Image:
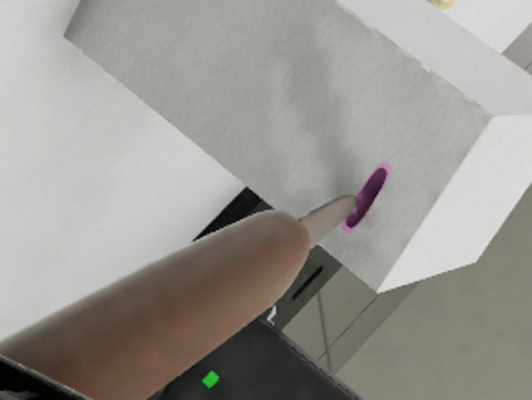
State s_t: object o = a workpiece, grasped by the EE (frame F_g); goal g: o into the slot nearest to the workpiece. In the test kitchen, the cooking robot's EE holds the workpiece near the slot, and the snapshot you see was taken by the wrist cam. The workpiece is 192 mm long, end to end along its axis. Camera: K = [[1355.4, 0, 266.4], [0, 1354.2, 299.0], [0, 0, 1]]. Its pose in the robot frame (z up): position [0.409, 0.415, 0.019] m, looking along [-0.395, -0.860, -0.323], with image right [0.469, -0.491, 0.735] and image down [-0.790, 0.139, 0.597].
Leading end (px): (354, 204)
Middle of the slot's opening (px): (366, 198)
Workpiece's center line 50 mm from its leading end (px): (261, 261)
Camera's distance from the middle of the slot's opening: 25.8 cm
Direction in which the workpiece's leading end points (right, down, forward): [0.35, -0.24, 0.90]
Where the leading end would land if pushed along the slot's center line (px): (355, 204)

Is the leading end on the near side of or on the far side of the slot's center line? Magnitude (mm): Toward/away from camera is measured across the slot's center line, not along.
Far side, 2.5 mm

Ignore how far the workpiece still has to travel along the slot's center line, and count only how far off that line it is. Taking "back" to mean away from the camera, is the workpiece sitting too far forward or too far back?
too far back

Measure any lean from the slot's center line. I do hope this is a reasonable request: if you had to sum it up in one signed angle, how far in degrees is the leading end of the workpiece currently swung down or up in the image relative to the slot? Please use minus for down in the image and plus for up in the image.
+7.0°

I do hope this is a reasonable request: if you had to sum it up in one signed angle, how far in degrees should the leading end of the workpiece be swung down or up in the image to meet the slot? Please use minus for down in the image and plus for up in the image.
-7.0°

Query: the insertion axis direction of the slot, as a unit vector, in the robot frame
[0.00, -1.00, 0.00]

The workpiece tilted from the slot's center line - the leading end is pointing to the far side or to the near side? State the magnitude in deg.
Far side, 7.4°

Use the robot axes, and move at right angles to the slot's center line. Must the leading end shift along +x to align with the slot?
Yes

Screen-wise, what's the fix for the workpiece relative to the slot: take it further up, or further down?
Take it further up on the screen.

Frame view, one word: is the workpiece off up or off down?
down

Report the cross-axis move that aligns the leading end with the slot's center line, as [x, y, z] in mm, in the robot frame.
[2.4, 0.0, 1.2]
